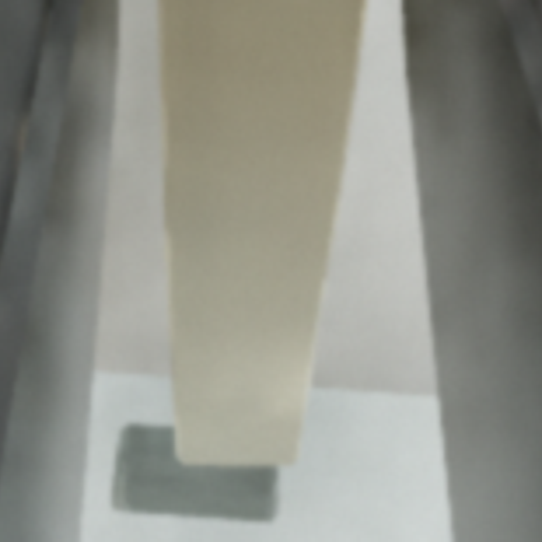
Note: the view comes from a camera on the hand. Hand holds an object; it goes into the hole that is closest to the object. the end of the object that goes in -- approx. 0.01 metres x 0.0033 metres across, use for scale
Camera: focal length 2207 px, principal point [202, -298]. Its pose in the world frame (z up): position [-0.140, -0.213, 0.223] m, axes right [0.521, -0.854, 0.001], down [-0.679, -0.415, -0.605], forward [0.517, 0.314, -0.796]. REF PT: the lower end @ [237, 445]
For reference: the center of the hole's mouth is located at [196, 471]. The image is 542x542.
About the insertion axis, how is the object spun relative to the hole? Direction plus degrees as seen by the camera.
CCW 4°
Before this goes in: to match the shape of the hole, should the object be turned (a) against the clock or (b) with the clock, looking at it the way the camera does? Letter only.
b
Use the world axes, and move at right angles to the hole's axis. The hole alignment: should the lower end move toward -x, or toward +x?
+x
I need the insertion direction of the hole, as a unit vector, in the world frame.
[0.00, 0.00, -1.00]
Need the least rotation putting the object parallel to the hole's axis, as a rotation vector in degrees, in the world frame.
[-1, 2, 0]
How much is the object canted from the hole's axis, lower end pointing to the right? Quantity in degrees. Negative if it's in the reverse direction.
0
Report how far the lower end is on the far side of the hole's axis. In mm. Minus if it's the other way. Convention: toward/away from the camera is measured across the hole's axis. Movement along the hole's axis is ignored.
-4.5
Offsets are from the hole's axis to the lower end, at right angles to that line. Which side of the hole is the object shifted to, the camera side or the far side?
The camera side, 4.5 mm.
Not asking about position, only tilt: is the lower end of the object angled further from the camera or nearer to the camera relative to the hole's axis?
further
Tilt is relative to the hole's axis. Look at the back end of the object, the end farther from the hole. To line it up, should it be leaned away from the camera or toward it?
Away
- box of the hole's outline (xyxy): [109, 421, 282, 523]
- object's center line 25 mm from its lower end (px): [242, 336]
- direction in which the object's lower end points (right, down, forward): [0.00, 0.58, 0.82]
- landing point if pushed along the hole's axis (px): [234, 525]
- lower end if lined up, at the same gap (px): [196, 388]
